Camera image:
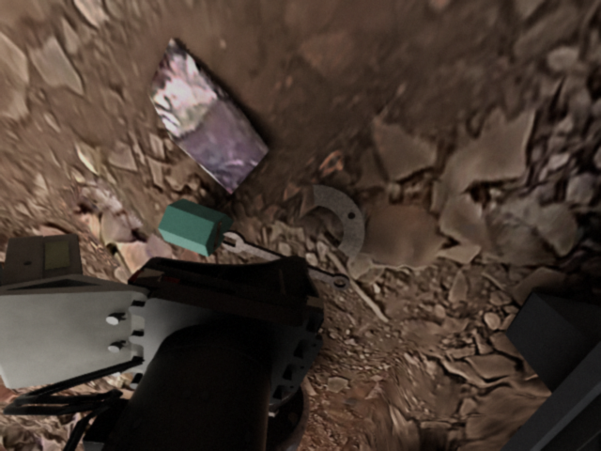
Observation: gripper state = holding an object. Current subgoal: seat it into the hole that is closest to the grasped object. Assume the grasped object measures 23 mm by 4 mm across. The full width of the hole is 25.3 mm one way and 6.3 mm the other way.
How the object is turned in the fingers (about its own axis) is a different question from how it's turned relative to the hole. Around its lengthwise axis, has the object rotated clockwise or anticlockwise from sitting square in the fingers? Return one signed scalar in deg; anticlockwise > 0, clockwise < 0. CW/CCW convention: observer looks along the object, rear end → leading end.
10
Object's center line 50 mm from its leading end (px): [274, 256]
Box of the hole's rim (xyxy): [213, 222, 221, 248]
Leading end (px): [223, 237]
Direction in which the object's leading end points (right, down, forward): [-0.94, -0.35, 0.02]
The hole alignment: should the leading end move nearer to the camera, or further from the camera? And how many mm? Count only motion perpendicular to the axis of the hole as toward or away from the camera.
Unclear from this view: probably between 4.0 mm nearer and 8.0 mm further. A closer look or another angle would help.
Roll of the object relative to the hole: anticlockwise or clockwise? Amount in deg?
Anticlockwise, 11°
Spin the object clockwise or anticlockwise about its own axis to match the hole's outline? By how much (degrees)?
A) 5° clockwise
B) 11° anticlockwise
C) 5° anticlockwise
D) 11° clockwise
D
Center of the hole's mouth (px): [217, 235]
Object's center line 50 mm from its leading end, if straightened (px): [274, 256]
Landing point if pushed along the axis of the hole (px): [216, 235]
